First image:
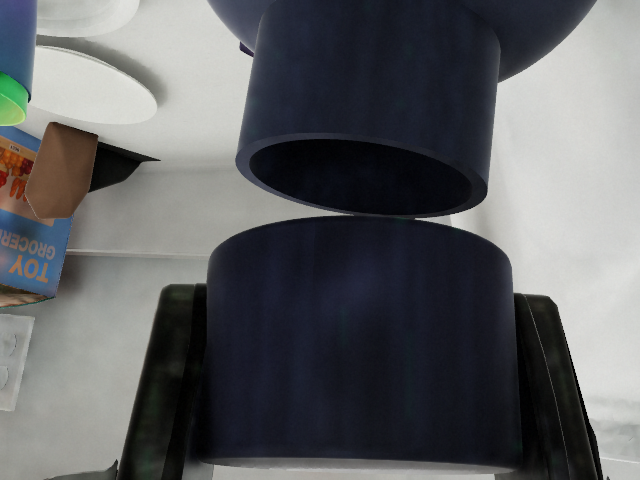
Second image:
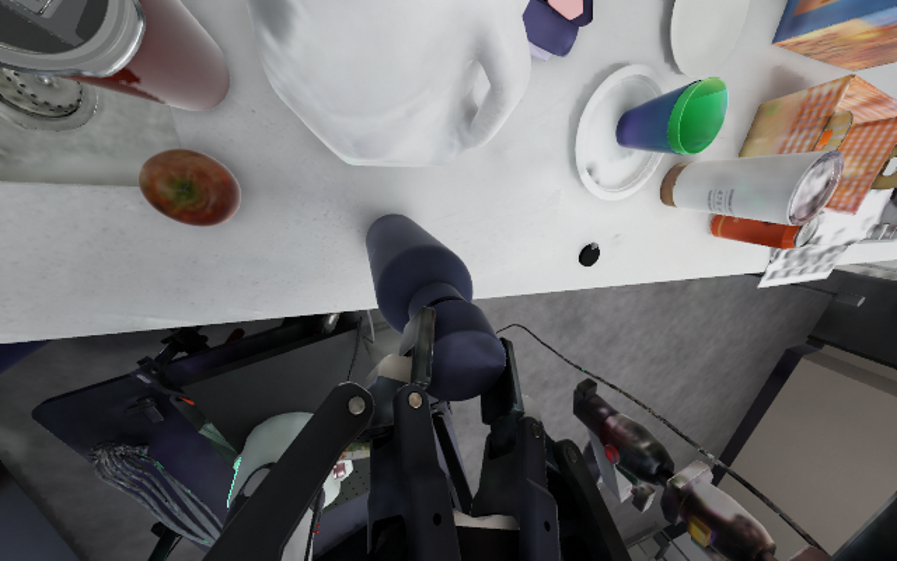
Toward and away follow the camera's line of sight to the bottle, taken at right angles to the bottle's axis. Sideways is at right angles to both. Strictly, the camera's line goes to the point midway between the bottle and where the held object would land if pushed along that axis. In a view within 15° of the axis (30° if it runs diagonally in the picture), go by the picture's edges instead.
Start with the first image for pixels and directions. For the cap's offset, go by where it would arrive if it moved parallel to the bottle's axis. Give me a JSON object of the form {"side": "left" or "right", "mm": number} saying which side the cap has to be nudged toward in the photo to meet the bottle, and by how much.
{"side": "left", "mm": 1.4}
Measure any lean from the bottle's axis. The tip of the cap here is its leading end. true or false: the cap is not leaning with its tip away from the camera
false
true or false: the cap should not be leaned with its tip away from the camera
true
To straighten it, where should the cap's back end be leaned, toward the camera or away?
It should be leaned away from the camera.
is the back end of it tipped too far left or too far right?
right
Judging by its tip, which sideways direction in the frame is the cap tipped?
Left
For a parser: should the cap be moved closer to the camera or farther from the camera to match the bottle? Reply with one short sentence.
It should be moved closer to the camera.
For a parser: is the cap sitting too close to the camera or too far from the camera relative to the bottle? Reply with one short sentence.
It is too far from the camera.
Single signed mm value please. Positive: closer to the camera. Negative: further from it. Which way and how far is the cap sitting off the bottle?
-1.0
